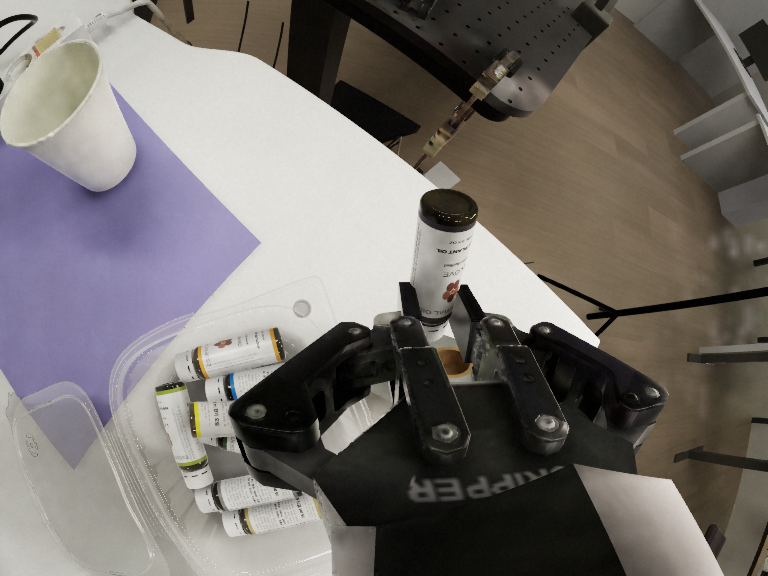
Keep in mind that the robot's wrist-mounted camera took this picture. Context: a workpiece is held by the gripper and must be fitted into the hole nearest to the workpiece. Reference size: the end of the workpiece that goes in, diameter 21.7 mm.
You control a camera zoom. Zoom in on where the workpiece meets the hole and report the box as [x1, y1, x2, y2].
[310, 200, 550, 440]
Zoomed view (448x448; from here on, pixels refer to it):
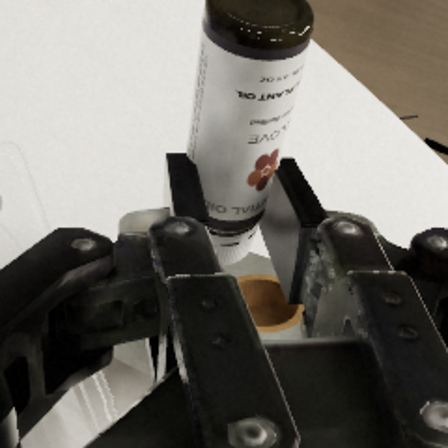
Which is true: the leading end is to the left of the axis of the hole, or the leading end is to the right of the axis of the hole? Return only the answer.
left
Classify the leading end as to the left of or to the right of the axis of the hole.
left
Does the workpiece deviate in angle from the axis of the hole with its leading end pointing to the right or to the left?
left
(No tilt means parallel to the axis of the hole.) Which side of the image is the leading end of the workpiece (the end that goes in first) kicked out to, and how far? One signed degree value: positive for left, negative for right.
7°
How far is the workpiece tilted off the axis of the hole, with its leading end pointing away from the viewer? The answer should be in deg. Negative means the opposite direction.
18
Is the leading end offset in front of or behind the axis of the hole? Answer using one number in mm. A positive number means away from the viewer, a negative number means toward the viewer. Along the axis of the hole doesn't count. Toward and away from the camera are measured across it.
-5.4
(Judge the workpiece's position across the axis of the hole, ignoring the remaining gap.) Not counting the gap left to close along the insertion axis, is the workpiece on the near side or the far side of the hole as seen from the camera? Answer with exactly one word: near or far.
near
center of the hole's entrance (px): (261, 301)
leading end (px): (216, 237)
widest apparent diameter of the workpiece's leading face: 73 px
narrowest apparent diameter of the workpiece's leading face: 57 px
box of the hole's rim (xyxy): [222, 279, 298, 326]
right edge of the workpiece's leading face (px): (252, 241)
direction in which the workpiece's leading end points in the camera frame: [-0.04, 0.70, 0.71]
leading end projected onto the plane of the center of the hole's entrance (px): (213, 309)
